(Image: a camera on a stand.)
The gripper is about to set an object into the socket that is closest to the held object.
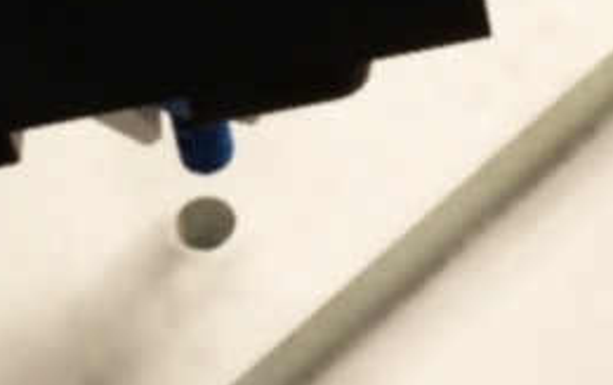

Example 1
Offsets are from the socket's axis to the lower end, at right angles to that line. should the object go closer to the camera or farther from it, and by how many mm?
closer to the camera, 5.0 mm
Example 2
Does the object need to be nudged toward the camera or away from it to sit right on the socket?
Toward it
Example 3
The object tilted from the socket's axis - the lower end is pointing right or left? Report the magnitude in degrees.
Left, 1 degree
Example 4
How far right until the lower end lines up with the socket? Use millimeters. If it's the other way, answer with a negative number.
-3.0
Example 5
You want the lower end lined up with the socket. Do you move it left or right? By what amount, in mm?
Left, 3.0 mm
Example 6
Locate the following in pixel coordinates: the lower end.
(207, 152)
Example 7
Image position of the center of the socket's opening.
(205, 223)
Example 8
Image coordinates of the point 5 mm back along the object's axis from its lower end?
(203, 134)
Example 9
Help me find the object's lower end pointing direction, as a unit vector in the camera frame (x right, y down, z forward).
[0.10, 0.49, 0.86]
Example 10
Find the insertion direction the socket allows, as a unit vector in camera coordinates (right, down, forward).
[0.12, 0.51, 0.85]
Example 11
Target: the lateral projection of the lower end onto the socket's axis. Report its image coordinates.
(194, 185)
